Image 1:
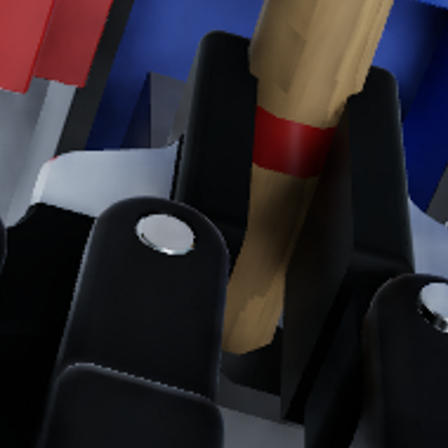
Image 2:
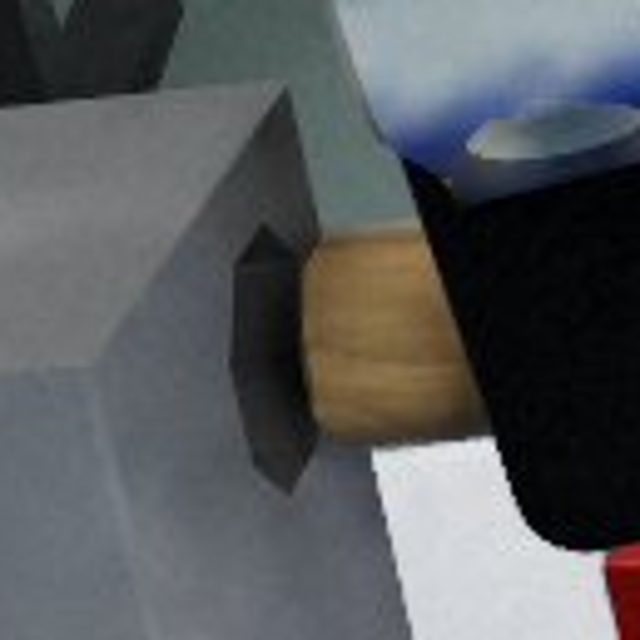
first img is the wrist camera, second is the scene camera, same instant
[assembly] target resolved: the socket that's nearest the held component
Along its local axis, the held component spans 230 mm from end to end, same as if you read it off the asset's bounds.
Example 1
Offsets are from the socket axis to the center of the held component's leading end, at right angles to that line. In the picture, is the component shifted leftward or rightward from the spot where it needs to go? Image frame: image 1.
It's shifted leftward.
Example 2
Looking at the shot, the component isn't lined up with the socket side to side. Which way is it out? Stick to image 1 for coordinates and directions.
Left
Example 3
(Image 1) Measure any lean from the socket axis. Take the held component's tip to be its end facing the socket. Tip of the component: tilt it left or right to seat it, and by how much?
Left by 3°
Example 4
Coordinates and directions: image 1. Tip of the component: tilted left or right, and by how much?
Right by 3°
